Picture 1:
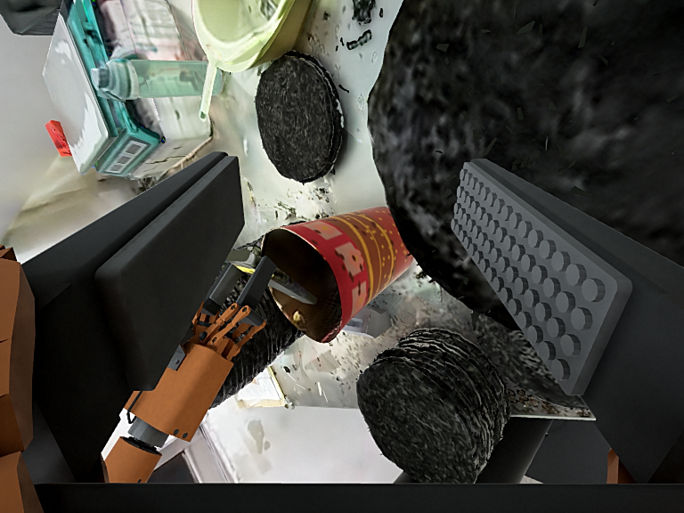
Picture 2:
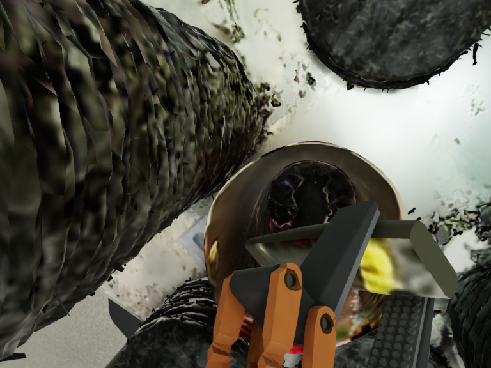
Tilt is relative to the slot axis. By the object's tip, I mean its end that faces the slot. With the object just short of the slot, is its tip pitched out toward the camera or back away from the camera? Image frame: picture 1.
Back away from the camera
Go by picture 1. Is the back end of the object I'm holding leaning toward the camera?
Yes.
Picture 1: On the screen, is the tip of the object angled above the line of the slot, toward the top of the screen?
No
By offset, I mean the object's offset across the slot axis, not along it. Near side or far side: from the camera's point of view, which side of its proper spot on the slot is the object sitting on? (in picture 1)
Near side
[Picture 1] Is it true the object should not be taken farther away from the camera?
No
